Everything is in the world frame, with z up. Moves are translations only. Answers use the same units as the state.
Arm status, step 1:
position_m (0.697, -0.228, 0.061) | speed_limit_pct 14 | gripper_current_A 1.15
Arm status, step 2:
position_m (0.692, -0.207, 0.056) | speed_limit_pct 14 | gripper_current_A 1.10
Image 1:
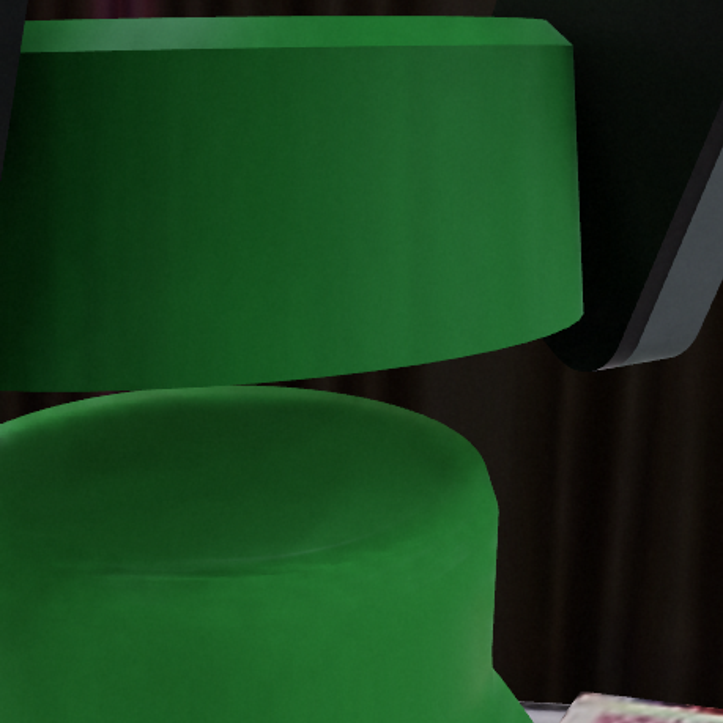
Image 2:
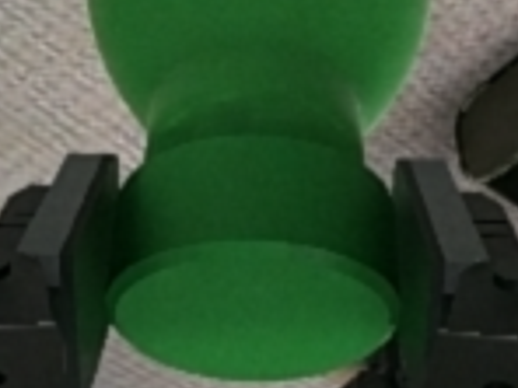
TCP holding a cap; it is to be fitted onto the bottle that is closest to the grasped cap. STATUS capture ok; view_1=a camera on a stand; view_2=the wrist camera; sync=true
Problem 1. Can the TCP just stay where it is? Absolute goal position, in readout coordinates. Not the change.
(0.692, -0.207, 0.056)
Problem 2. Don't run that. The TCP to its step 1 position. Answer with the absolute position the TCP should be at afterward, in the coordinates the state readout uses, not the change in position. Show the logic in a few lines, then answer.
Now at (0.692, -0.207, 0.056)
Move by (0.005, -0.021, 0.005)
x: 0.692 + 0.005 = 0.697
y: -0.207 - 0.021 = -0.228
z: 0.056 + 0.005 = 0.061
=> (0.697, -0.228, 0.061)
